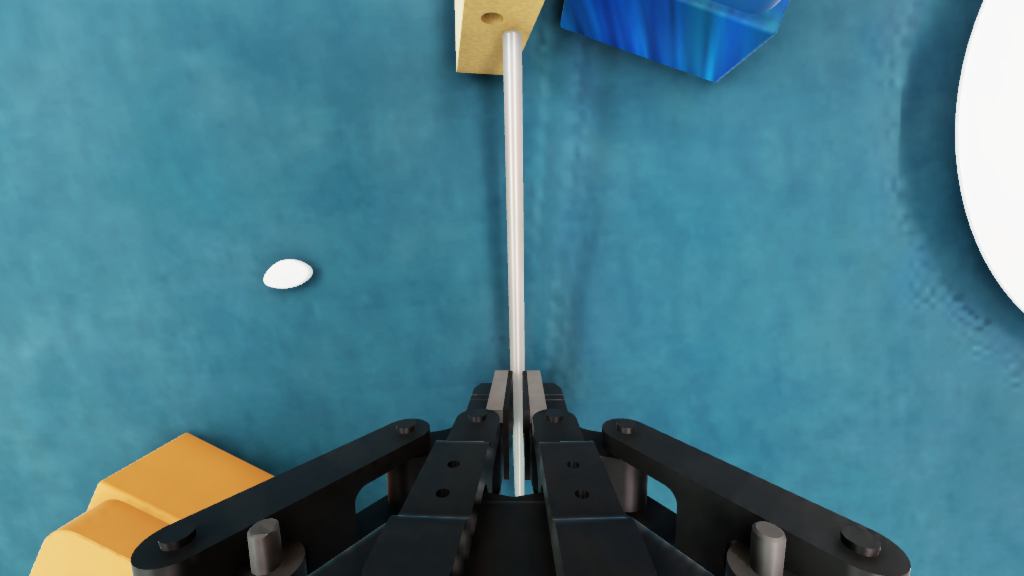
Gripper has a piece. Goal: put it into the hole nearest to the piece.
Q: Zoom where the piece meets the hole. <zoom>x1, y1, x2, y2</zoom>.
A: <zoom>440, 0, 590, 150</zoom>
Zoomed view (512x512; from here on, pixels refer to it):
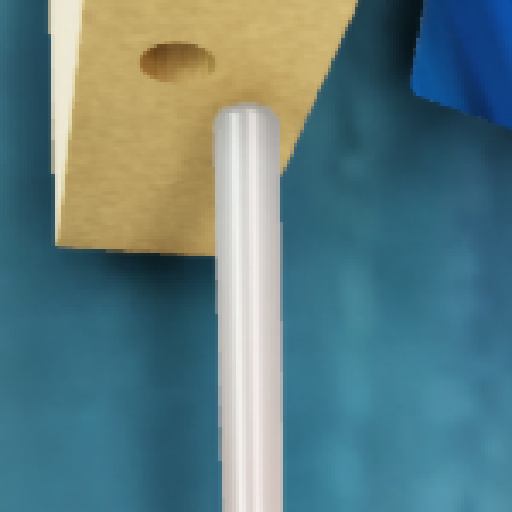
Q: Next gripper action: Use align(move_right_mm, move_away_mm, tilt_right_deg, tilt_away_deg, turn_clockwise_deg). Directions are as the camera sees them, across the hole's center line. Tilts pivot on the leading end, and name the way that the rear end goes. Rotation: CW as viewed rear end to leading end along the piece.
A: align(-6.0, -3.9, -1, -8, 0)
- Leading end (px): (246, 111)
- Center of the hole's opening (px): (177, 63)
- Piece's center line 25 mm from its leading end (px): (251, 411)
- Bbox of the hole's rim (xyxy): [138, 42, 216, 83]
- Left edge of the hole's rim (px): (138, 63)
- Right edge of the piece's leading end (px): (279, 111)
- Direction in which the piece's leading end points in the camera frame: [-0.02, -0.97, -0.25]
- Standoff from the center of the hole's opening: 0.0020 m
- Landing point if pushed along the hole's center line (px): (246, 87)
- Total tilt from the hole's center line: 8.0 degrees
